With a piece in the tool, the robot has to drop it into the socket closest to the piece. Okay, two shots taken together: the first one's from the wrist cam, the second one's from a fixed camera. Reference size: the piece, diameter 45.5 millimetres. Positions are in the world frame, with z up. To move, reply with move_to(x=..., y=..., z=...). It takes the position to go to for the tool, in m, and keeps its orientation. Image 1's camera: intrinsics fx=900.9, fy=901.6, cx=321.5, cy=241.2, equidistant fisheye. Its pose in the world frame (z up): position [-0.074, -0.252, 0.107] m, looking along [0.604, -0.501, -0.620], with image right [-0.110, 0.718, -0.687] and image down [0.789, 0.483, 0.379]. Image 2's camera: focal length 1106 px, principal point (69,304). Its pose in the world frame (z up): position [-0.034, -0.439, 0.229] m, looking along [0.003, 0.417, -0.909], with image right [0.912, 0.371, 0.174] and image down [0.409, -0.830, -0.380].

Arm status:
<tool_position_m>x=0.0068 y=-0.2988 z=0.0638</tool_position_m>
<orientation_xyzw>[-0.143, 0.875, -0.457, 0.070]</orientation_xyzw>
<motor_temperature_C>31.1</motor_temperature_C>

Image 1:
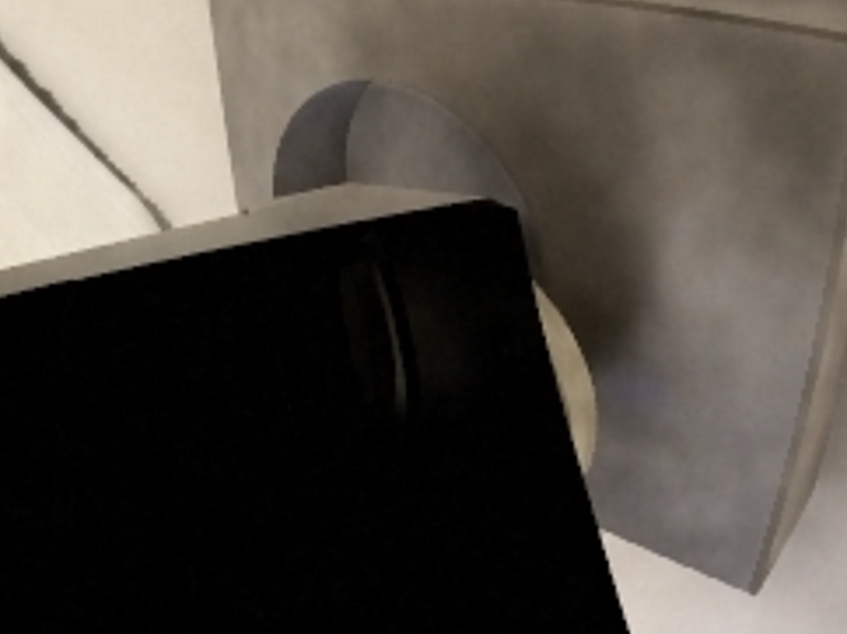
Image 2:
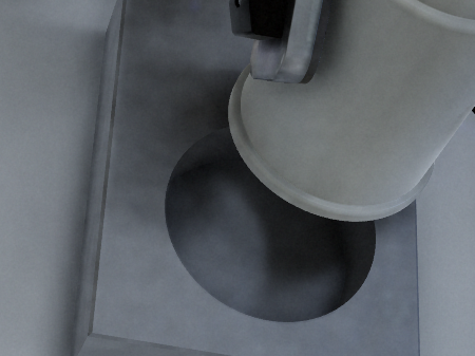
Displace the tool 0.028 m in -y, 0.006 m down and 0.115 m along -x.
move_to(x=-0.1082, y=-0.3268, z=0.0578)
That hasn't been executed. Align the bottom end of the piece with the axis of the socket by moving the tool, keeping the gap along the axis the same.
move_to(x=0.0038, y=-0.3157, z=0.0638)
